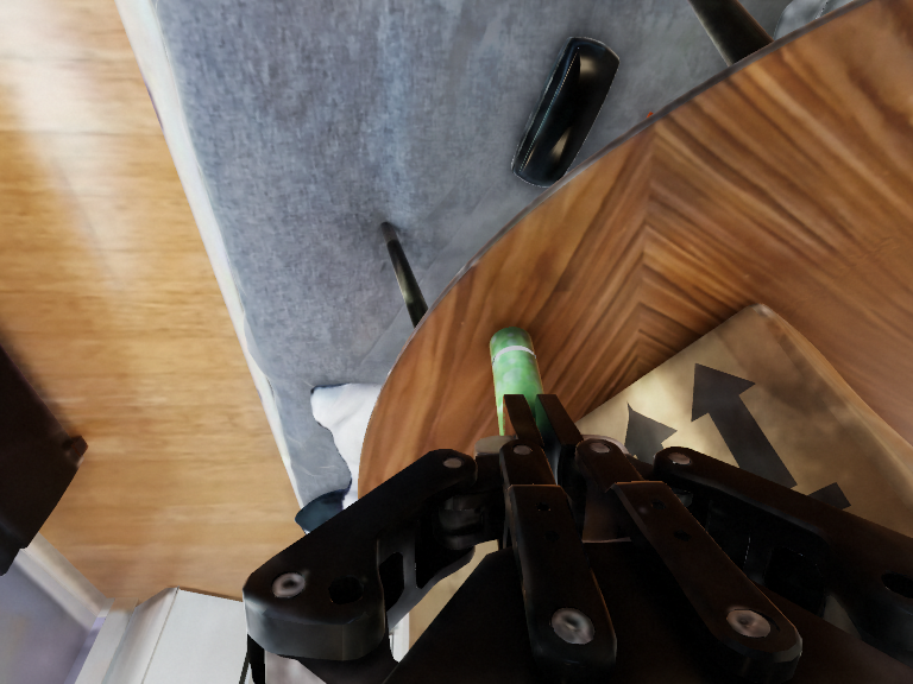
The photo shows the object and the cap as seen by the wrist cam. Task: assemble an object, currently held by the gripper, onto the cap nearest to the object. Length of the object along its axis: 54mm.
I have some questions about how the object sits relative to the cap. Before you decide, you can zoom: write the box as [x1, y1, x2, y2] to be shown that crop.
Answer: [460, 290, 580, 410]
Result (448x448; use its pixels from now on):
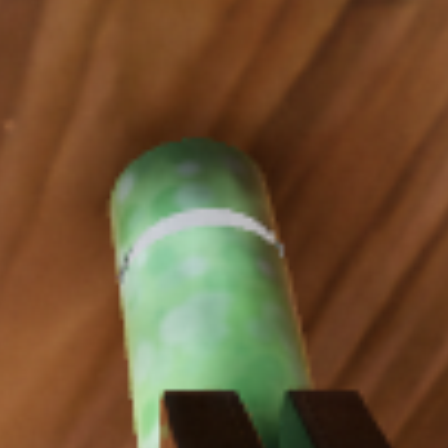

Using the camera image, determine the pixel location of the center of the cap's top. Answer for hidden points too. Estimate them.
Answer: [197, 247]

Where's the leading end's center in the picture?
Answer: [199, 256]

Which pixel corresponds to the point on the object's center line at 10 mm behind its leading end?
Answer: [211, 322]

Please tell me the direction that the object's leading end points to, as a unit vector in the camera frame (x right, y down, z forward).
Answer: [-0.04, -0.67, 0.74]

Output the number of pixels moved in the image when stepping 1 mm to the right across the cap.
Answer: 9.0

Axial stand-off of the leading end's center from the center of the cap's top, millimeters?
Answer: 3.3 mm

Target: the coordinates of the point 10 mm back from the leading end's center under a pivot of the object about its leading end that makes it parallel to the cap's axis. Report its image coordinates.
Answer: [211, 317]

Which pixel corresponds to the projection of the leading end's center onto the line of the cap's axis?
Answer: [200, 266]

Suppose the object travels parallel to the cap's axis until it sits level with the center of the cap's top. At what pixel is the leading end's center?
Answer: [196, 236]

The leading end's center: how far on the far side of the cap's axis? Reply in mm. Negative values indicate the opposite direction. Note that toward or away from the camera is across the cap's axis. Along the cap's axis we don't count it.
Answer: -1.5
